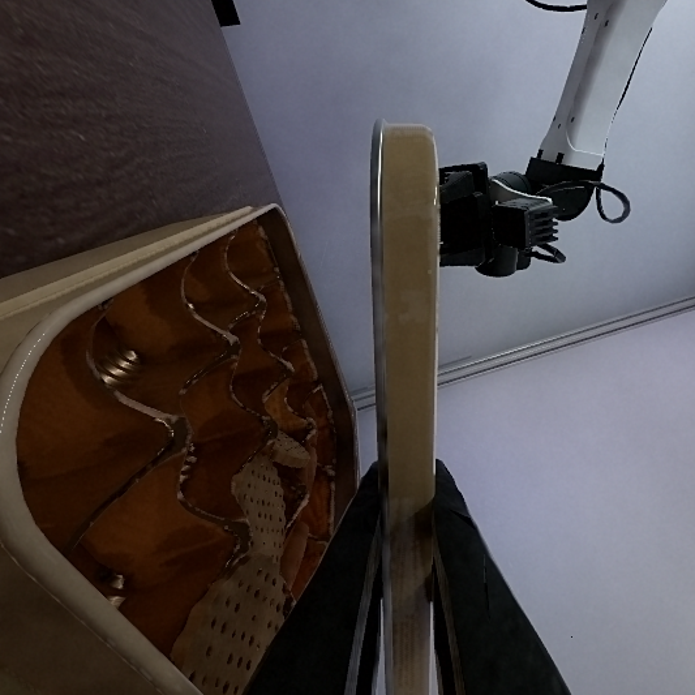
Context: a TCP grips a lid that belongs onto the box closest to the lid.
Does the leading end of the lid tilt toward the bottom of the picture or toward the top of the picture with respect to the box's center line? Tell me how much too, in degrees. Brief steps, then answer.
Leading end at (393, 355)
10 mm back along its center line: (412, 354)
If it were straight, that would be at (412, 349)
The difference has a component of 5.1 px toward the bottom of the picture
At about 1.99 px/mm, that's 5.1 / 1.99 = 2.6 mm
Its rear end leans asin(2.6 / 10) = 15° that way, so its leading end points toward the top of the picture
=> up, 15°
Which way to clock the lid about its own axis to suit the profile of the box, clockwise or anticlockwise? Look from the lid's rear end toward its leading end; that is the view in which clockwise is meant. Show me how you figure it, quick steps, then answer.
Across its leading end, its midline runs from (390, 160) to (396, 501)
Matched to the box, that would run from (389, 158) to (396, 485)
So it's rolled about 7° clockwise
=> anticlockwise
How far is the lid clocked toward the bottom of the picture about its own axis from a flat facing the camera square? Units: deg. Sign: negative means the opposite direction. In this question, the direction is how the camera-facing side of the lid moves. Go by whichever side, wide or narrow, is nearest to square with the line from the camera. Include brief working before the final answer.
Across its leading end, its midline runs from (390, 160) to (396, 501)
Square to the camera, that would run from (393, 189) to (393, 575)
So it's rolled about 28° toward the bottom of the picture
=> 28
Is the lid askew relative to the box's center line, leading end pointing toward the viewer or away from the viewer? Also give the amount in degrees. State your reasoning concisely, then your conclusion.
If it were straight, the lid would be seen about 90° from end-on
It's seen about 88° from end-on
Its rear end leans 90 - 88 = 2° toward the viewer, so its leading end points away from the viewer
=> away, 2°
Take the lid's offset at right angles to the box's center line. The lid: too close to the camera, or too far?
Too far
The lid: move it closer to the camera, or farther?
Closer
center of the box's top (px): (311, 417)
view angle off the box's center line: 75°
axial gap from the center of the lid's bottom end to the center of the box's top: 43.2 mm
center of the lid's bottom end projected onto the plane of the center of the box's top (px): (308, 379)
